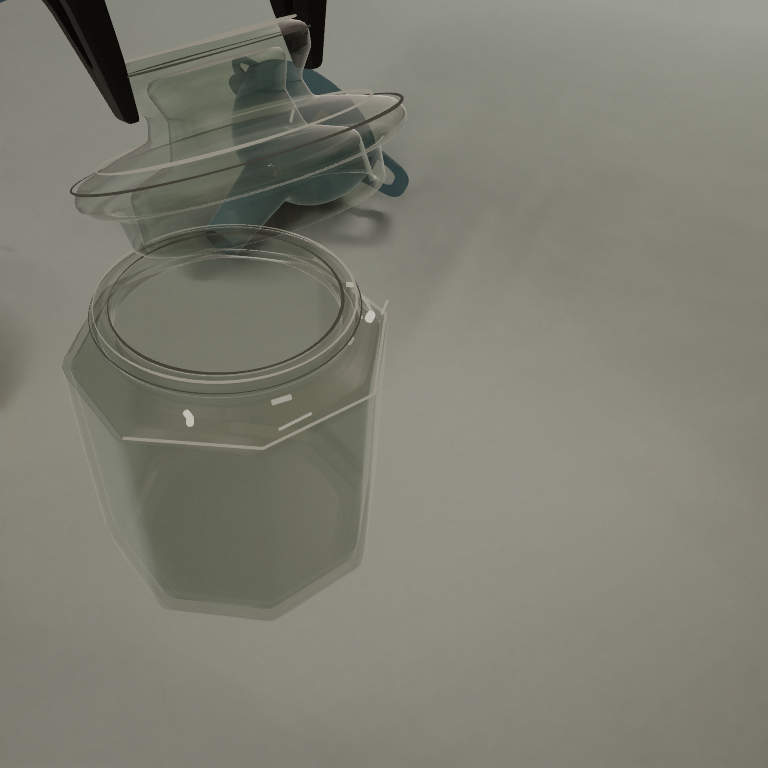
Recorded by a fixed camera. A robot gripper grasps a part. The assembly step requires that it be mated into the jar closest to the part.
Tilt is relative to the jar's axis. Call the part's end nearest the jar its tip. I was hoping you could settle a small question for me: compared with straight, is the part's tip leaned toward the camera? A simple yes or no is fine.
Yes

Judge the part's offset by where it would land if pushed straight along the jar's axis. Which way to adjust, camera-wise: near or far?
Far.

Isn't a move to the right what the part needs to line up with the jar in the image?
No

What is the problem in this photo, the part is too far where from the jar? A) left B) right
B

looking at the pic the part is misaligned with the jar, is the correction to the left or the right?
to the left

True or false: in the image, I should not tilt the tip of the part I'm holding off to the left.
False

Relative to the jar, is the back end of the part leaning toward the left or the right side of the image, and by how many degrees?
Toward the left side, 13.5 degrees
